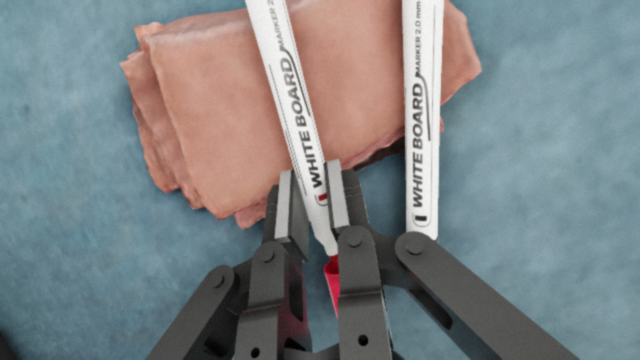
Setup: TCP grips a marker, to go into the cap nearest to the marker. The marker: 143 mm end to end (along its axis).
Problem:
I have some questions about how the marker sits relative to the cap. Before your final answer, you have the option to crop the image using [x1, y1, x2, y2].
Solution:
[300, 210, 410, 320]
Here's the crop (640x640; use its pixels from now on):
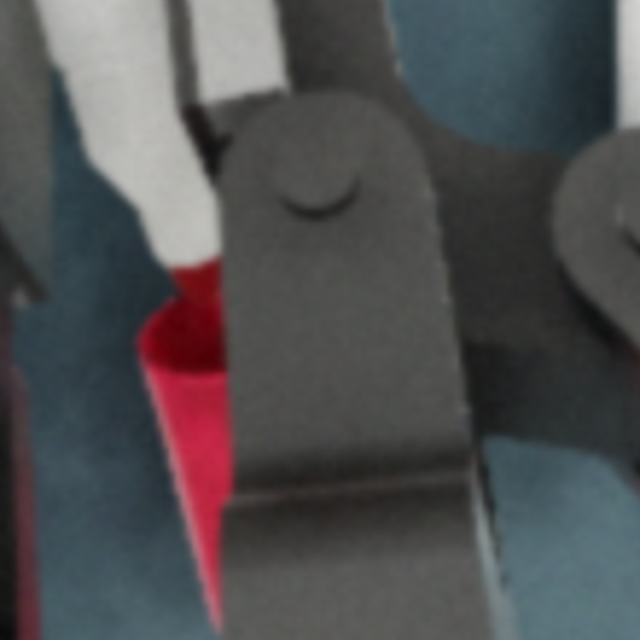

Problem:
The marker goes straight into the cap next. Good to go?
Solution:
Yes. It's lined up and straight, so slide it straight in.
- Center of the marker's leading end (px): (206, 303)
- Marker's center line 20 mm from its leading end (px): (152, 101)
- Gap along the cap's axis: 0.4 cm
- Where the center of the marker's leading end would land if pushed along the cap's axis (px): (217, 340)
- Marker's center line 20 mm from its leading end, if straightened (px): (148, 100)
